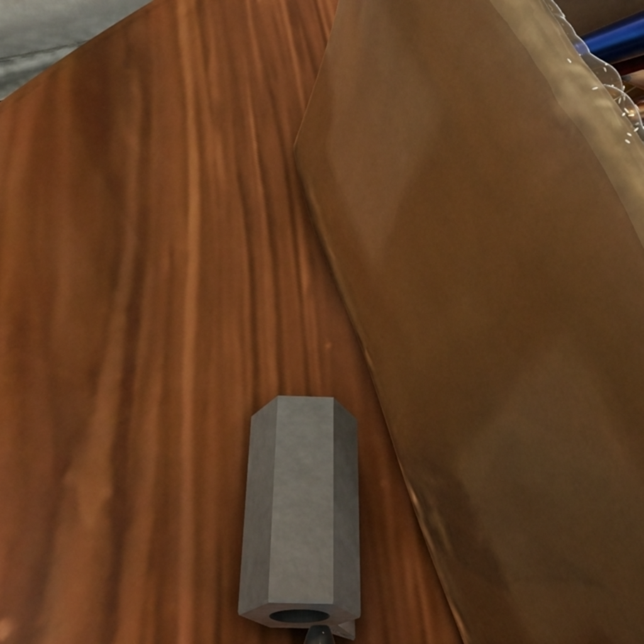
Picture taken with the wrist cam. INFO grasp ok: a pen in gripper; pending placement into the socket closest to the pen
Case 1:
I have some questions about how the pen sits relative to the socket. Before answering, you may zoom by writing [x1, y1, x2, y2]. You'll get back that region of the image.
[220, 444, 420, 644]
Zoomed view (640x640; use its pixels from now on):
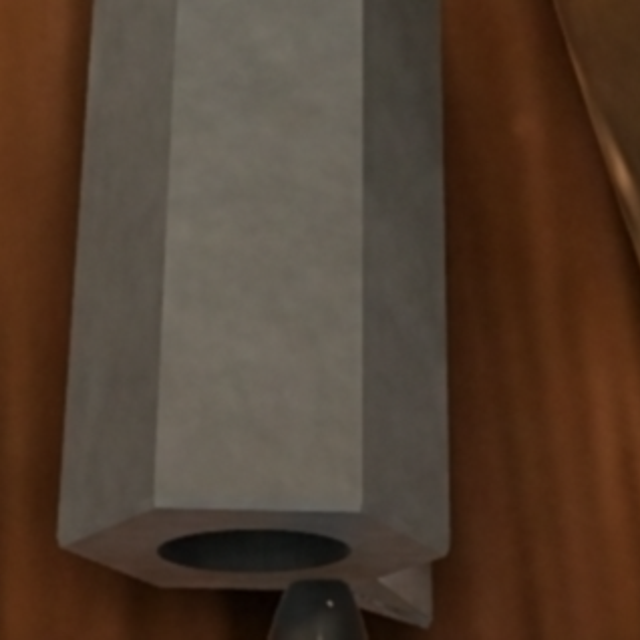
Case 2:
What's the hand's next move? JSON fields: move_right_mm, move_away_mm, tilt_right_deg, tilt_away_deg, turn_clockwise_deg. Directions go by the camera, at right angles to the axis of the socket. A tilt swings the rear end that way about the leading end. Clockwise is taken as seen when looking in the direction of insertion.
{"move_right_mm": -4.0, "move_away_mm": -1.6, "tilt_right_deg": 0, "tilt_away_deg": -14, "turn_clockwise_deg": 0}
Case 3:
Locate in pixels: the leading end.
x=318, y=578
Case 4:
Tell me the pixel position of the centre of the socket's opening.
x=253, y=551
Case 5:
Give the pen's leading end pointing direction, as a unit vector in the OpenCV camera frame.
[0.01, -0.94, 0.35]
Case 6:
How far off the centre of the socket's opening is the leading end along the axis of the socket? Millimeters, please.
1.2 mm
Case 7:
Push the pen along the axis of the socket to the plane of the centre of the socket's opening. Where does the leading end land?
x=319, y=558
